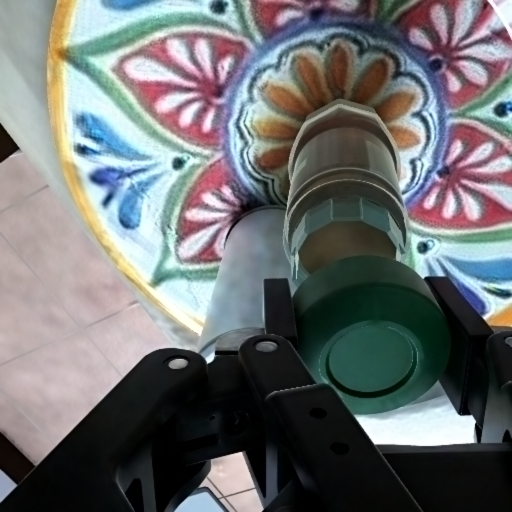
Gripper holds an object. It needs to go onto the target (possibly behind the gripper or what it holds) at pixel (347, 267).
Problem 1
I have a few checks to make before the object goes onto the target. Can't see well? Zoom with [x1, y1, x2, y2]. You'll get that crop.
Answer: [220, 180, 450, 410]
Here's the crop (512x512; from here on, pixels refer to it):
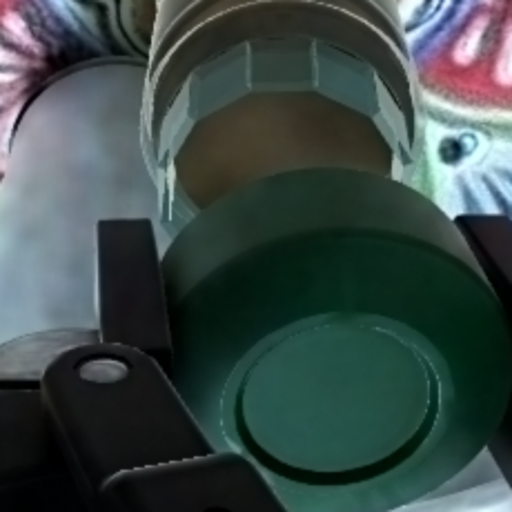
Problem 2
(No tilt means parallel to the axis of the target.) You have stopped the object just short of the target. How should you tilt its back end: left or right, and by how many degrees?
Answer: Left, 6.2°
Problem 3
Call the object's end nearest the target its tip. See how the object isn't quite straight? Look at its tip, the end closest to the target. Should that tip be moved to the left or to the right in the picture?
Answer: Right
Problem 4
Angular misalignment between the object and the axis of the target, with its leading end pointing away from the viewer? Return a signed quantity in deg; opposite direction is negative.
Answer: 1.3
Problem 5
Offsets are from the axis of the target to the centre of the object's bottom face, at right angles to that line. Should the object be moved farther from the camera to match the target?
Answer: No
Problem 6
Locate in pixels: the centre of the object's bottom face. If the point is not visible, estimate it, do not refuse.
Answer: [311, 310]
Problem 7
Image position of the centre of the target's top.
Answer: [284, 195]
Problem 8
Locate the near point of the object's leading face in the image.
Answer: [303, 166]
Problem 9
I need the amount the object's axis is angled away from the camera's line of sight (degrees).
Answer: 36.0
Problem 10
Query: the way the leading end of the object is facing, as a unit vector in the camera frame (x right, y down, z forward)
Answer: [0.00, -0.48, 0.88]
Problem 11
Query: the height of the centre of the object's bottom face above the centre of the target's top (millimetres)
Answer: 21
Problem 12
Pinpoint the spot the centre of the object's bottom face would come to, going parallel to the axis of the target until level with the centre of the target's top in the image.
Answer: [304, 215]
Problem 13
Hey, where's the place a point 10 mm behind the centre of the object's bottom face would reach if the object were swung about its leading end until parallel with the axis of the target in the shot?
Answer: [315, 362]
